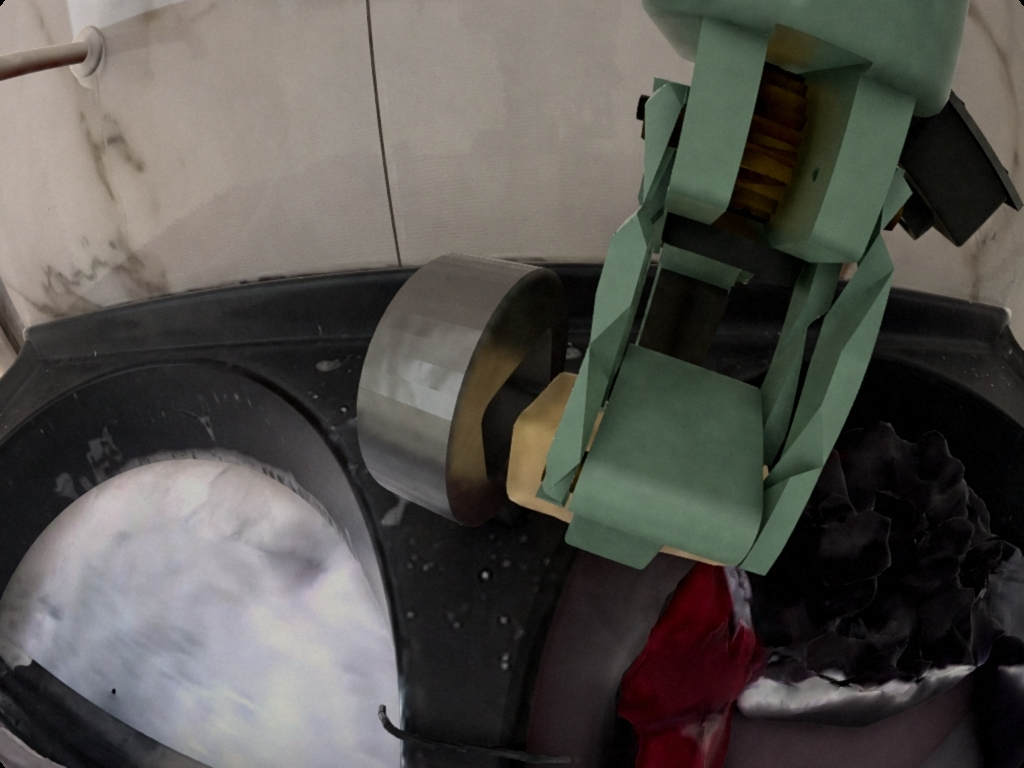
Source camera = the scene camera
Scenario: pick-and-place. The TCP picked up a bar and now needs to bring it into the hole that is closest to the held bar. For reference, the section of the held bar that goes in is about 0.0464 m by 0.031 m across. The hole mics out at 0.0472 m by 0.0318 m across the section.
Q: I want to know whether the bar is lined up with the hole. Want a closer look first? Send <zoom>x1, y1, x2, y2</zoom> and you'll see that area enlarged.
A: <zoom>350, 250, 700, 600</zoom>
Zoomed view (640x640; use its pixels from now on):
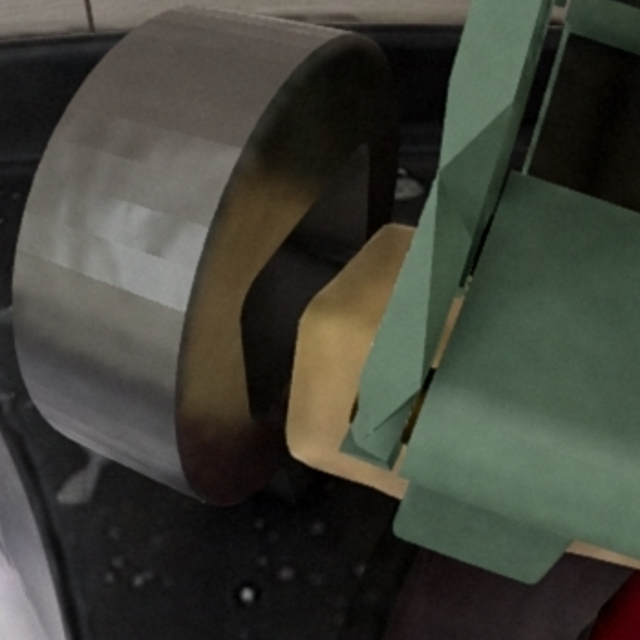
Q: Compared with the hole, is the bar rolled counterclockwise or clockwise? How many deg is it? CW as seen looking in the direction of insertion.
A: 19 deg clockwise
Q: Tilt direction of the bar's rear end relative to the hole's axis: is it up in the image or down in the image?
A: up
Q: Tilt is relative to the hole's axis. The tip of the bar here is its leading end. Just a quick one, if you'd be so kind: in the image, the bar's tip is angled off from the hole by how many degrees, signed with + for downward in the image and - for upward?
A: +2°
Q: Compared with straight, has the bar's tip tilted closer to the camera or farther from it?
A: Closer to the camera.
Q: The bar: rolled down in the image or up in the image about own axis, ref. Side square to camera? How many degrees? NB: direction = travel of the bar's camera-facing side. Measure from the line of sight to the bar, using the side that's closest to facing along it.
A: 30 deg down
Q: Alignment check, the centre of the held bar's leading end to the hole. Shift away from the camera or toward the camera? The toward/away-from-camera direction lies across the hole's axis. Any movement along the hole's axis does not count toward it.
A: toward
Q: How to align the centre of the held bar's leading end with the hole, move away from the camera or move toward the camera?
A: toward
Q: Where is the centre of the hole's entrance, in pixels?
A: [313, 278]
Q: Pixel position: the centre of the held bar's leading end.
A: [333, 326]
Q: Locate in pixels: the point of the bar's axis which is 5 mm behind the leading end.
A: [360, 334]
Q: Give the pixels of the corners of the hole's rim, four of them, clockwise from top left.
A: [370, 129], [365, 263], [251, 436], [237, 299]
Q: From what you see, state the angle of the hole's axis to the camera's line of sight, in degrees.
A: 71
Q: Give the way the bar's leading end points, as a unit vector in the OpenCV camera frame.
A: [-0.92, -0.25, 0.32]
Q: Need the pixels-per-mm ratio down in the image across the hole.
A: 5.9
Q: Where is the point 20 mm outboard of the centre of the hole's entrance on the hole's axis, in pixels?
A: [425, 314]
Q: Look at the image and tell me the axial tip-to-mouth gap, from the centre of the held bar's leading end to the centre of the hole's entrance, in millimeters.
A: 4
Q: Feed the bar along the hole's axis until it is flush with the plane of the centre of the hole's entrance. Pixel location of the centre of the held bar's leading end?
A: [313, 319]
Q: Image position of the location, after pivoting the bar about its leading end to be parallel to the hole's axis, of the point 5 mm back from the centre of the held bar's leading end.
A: [359, 335]
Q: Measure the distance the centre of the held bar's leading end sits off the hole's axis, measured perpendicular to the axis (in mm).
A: 10
